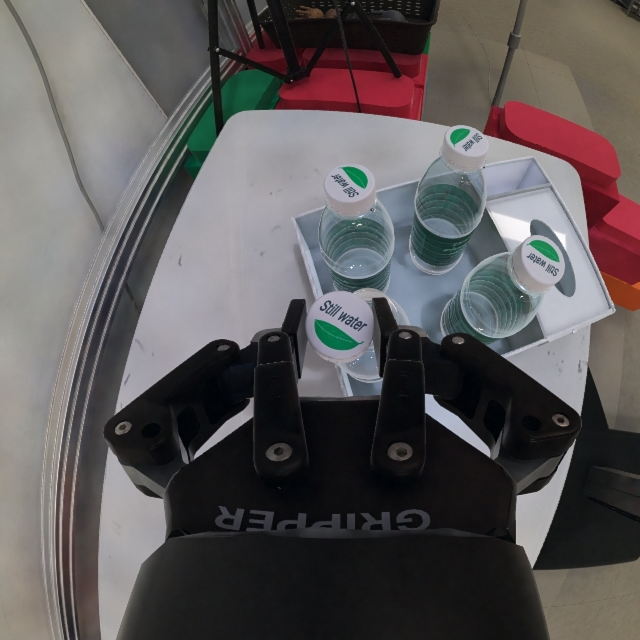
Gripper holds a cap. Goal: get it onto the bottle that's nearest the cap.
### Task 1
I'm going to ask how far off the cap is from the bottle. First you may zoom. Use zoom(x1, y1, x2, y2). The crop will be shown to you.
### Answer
zoom(260, 240, 420, 400)
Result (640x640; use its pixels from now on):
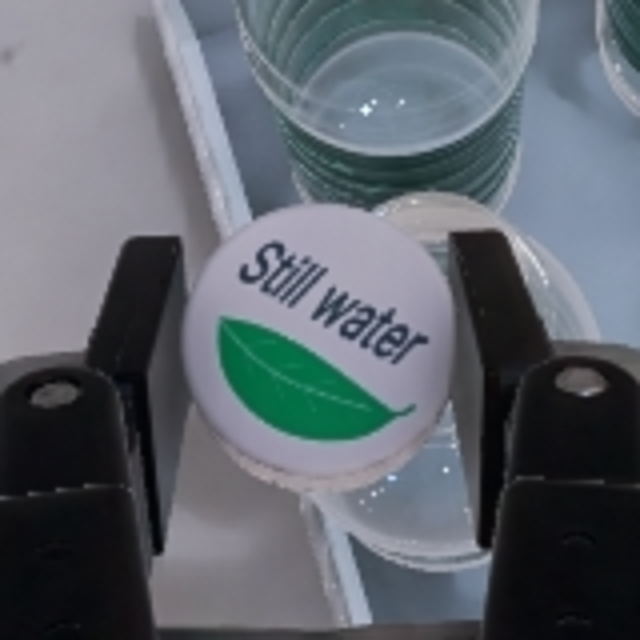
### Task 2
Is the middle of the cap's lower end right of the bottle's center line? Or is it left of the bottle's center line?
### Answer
left
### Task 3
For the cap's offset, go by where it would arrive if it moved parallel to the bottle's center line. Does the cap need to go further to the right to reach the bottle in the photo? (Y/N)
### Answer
Y
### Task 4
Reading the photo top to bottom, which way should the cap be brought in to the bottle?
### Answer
Toward the top
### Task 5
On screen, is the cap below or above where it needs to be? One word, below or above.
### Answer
below
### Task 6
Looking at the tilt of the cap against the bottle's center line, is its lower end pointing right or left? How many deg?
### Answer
5° left
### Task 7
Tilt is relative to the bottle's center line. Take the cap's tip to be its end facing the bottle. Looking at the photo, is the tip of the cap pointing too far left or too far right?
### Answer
It's pointing too far left.
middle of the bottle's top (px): (430, 283)
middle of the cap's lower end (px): (321, 360)
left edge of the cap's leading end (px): (189, 362)
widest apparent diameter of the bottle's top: 198 px
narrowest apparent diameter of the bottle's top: 190 px
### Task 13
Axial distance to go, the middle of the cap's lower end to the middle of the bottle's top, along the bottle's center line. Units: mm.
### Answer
Can't tell exactly when looking along the axis: about 2 to 20 mm. A side view would help.
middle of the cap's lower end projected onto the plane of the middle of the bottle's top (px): (326, 369)
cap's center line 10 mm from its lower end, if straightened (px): (312, 343)
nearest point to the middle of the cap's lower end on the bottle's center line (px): (429, 270)
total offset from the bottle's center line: 17.5 mm
